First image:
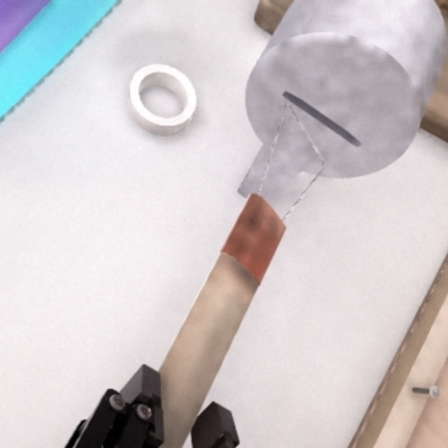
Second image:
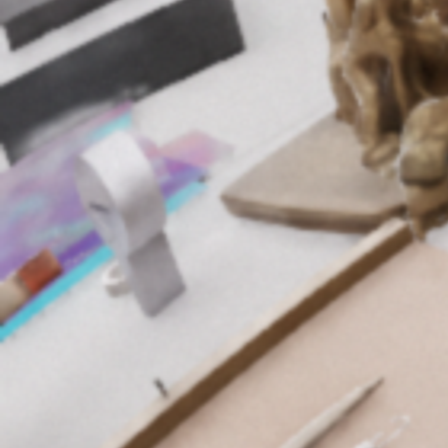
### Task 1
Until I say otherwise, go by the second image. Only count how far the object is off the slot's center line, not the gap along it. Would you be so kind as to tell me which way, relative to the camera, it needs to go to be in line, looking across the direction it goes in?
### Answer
Toward the camera

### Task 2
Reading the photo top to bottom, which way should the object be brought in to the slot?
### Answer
Toward the top

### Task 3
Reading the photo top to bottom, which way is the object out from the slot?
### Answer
Toward the bottom
